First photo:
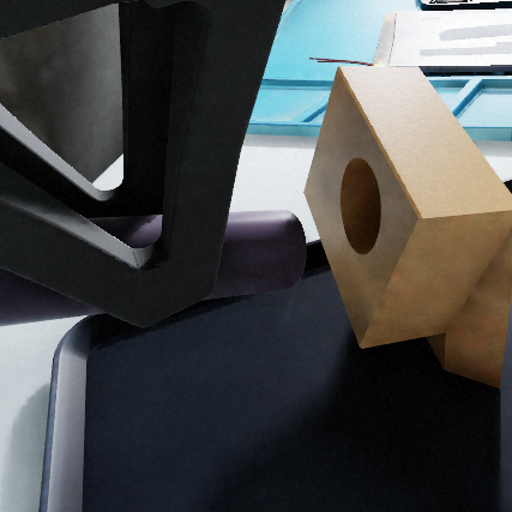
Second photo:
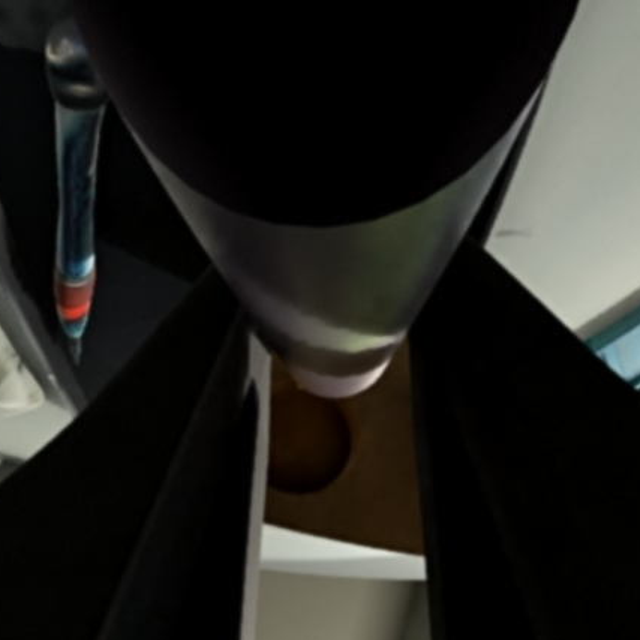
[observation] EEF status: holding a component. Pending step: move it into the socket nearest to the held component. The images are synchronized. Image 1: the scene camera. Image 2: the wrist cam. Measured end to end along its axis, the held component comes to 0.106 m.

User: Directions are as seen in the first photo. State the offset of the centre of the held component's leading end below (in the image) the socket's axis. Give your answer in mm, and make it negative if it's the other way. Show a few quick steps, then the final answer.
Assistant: Leading end at [289, 249], socket at [359, 207]
Gap along the axis ≈ 12.7 mm
Pushed straight in, it lands at [342, 243]
Its miss has a component of 34.7 px toward the bottom of the picture
Scale that way ≈ 4.61 px/mm
Offset = 34.7 / 4.61 = 7.5 mm
=> 7.5
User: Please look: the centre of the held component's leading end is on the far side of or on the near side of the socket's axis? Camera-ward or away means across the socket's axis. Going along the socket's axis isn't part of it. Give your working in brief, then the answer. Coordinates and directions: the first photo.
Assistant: Leading end at [289, 249], socket at [359, 207]
Gap along the axis ≈ 12.7 mm
Pushed straight in, it lands at [342, 243]
Its miss has a component of 20.4 px to the far side
Scale that way ≈ 1.77 px/mm
Offset = 20.4 / 1.77 = 11.5 mm
=> far side
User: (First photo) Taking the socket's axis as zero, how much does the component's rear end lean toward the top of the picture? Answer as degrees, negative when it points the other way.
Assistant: 1
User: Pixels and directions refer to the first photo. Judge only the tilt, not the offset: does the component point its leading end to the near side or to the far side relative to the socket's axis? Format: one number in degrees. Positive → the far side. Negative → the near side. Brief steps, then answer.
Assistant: If it were straight, the component would be seen about 73° from end-on
It's seen about 63° from end-on
Its rear end leans 73 - 63 = 10° to the near side, so its leading end points to the far side
=> 10
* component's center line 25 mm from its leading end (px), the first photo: [175, 260]
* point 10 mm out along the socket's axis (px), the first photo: [315, 210]
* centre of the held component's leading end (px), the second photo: [335, 342]
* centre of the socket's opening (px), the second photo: [300, 433]
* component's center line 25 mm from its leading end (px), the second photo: [334, 305]
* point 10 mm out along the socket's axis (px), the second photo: [304, 425]
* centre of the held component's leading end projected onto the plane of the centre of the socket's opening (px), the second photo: [326, 363]
